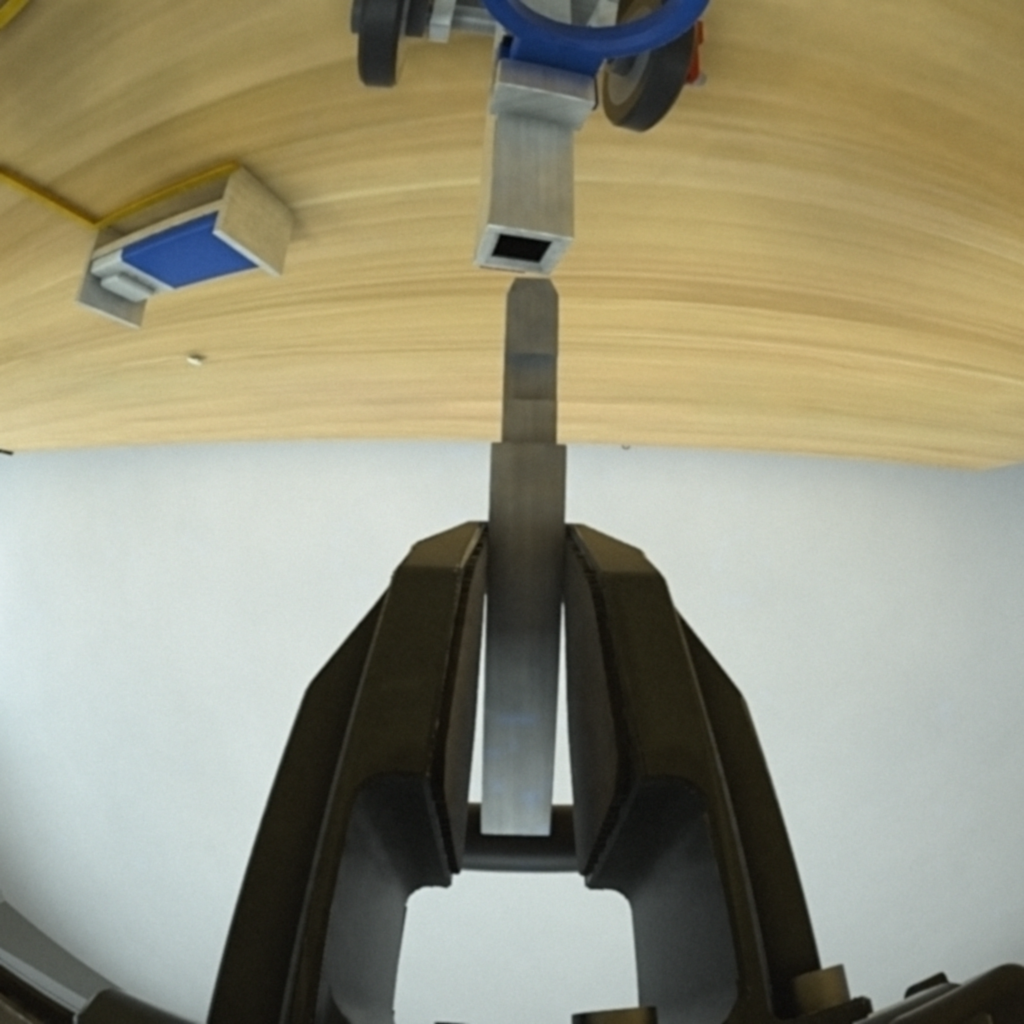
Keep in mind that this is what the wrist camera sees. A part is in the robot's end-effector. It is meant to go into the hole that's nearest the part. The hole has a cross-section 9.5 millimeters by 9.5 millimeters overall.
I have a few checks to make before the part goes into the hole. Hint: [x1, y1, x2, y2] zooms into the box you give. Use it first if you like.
[380, 210, 640, 470]
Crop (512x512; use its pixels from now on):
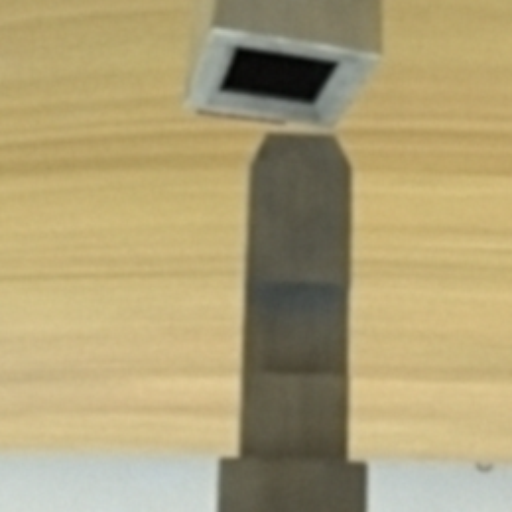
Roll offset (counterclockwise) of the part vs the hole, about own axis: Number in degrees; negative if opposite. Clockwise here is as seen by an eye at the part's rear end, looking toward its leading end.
13.1
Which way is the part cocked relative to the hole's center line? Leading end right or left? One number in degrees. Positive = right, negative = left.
-0.7
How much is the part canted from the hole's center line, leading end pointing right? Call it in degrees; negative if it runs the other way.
-0.7
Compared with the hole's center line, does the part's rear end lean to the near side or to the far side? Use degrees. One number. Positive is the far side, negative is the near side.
-0.2
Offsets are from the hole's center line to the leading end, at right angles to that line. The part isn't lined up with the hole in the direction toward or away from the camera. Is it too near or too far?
Too far
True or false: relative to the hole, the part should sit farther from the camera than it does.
False
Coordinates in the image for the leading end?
(299, 146)
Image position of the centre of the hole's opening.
(277, 83)
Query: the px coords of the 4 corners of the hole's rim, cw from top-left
(233, 48), (348, 66), (317, 116), (211, 101)
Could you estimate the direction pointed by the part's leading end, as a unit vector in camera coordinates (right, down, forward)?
[0.03, -1.00, 0.03]
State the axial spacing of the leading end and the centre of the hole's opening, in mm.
5.0
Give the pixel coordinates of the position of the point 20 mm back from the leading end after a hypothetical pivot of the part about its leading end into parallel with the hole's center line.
(291, 352)
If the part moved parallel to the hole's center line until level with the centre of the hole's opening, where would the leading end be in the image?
(301, 100)
